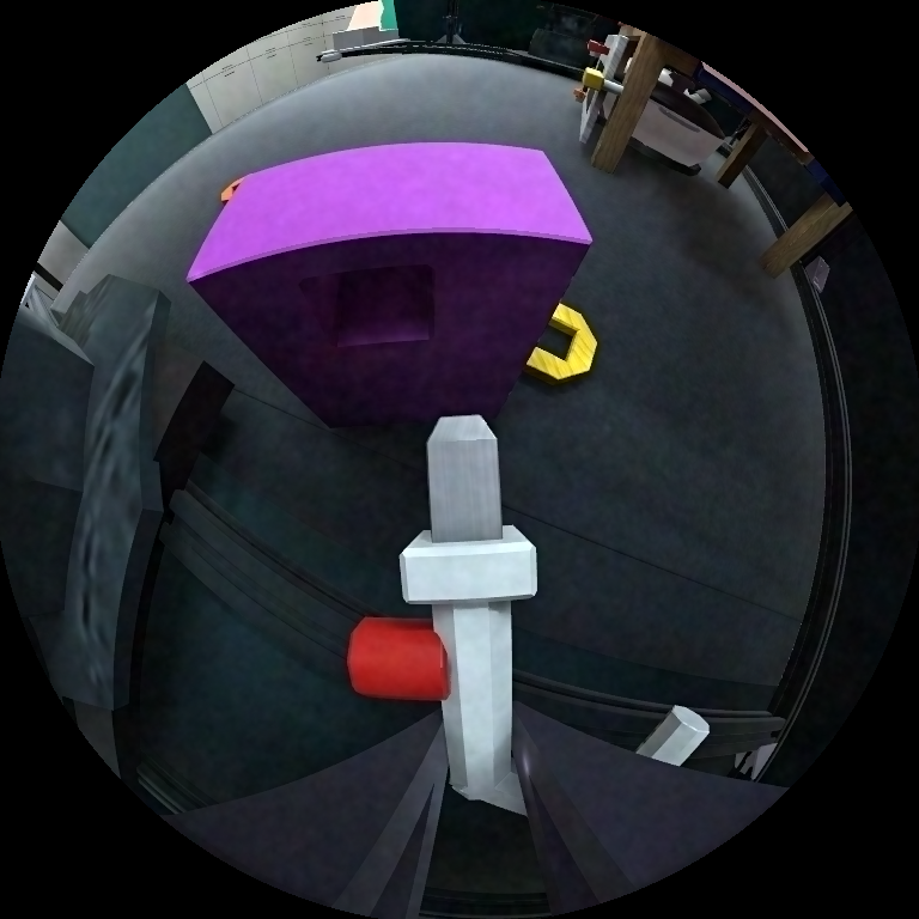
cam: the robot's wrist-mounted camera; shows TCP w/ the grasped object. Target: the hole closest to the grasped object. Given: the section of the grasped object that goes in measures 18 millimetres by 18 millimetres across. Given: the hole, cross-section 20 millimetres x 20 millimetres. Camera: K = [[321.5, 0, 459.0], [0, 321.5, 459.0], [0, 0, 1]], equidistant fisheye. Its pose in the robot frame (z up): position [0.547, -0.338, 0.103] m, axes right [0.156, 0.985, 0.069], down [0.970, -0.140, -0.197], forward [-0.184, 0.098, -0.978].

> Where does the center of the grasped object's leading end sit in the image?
[460, 419]
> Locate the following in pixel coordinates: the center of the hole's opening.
[373, 311]
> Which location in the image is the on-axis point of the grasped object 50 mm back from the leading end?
[477, 702]
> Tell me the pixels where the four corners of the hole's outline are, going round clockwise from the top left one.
[296, 280], [435, 264], [434, 339], [332, 347]
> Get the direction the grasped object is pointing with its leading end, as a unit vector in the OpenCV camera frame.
[-0.06, -1.00, 0.07]
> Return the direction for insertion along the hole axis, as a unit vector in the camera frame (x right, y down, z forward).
[-0.07, -0.98, 0.19]
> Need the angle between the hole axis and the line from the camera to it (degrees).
52°
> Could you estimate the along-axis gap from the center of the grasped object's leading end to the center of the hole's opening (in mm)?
18 mm
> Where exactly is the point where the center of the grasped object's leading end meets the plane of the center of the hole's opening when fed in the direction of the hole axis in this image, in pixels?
[452, 323]
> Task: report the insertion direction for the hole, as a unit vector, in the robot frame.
[-1.00, 0.08, 0.00]
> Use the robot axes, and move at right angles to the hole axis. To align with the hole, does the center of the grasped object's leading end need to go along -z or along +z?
+z
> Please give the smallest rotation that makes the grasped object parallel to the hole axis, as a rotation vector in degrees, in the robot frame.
[-1, -7, 0]
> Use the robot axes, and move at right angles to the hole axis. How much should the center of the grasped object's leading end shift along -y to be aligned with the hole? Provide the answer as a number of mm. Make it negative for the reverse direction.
13
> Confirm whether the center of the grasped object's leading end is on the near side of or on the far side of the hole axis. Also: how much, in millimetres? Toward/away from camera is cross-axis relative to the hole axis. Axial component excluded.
Far side, 4 mm
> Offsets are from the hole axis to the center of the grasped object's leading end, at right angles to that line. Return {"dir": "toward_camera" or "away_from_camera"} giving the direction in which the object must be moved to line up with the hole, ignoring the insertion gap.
{"dir": "toward_camera"}
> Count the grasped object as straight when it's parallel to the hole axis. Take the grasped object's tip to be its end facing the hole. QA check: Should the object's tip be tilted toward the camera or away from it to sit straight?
The tip should be tilted 7° away from the camera.
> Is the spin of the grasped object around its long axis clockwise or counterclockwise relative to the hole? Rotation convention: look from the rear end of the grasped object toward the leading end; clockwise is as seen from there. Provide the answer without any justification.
Counterclockwise
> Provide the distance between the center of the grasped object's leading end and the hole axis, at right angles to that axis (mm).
14 mm
